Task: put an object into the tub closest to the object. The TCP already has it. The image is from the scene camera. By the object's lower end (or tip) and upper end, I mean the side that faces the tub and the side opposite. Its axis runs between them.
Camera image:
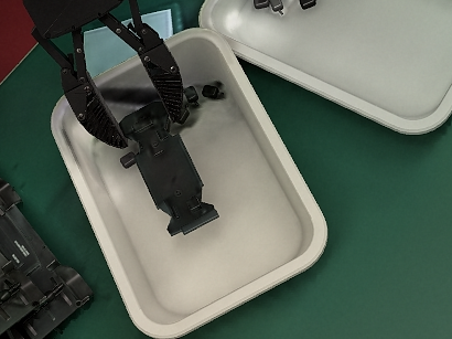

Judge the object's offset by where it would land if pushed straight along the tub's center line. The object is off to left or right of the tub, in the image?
Left
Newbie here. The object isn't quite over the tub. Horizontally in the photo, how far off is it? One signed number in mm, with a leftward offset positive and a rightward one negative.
+10.1 mm
